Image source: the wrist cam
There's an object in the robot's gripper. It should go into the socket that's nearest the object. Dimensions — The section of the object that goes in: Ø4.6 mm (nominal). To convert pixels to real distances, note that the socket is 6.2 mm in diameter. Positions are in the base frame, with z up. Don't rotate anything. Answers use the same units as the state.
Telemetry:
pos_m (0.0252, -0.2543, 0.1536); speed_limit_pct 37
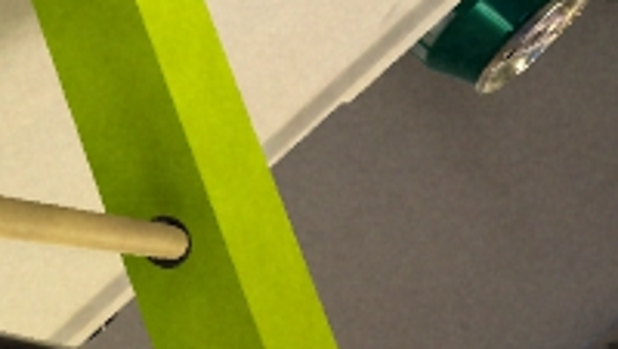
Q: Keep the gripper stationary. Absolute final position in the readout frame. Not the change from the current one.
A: (0.0252, -0.2543, 0.1536)
